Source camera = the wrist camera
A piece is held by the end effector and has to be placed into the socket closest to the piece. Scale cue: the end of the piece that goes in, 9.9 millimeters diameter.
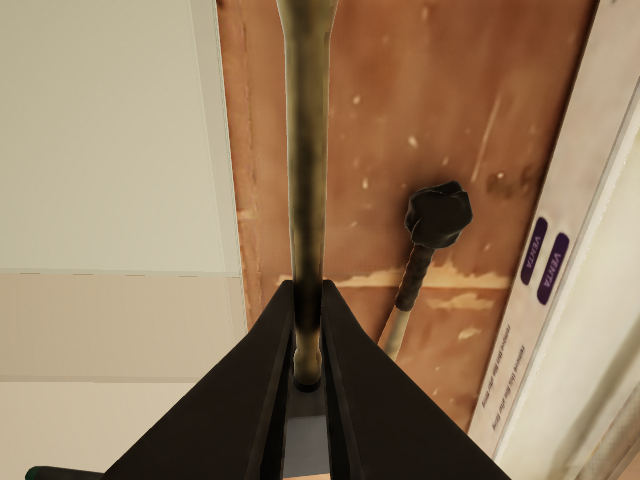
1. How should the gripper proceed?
Tilt the piece's rear end 6° to the right and 4° away from the viewer, pivoting on its leading end. Then slide it straight in.
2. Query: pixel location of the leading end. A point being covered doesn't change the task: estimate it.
[307, 374]
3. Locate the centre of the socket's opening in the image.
[306, 379]
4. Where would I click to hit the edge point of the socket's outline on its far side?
[308, 367]
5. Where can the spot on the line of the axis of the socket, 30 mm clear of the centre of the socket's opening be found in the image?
[316, 320]
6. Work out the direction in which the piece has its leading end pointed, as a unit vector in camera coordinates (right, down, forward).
[-0.02, 0.84, 0.54]
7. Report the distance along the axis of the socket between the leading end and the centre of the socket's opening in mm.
2.7 mm
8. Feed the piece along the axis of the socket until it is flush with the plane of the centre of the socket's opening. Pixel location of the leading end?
[306, 378]
